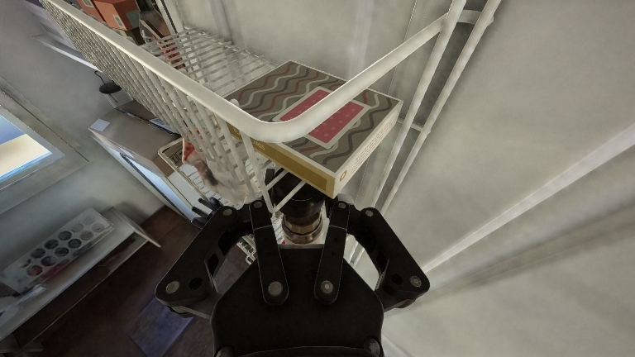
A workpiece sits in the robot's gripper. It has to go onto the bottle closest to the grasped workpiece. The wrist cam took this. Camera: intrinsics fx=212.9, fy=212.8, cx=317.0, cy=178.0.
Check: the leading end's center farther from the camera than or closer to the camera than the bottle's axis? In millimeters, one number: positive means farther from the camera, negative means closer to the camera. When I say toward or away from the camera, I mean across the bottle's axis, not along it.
-4.9
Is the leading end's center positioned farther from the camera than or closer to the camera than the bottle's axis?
closer
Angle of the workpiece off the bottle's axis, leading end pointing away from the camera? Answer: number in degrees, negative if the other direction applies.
+1
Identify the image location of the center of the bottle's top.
[301, 209]
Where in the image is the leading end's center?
[299, 195]
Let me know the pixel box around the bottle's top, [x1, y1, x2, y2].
[282, 193, 320, 226]
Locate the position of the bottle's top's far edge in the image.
[300, 193]
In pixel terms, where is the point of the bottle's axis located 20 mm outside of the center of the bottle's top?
[300, 198]
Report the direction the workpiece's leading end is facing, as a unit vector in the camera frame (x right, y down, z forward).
[-0.10, 0.61, 0.78]
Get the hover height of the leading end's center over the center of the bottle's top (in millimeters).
32.9 mm
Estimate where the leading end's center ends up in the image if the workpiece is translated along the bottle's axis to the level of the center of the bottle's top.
[300, 213]
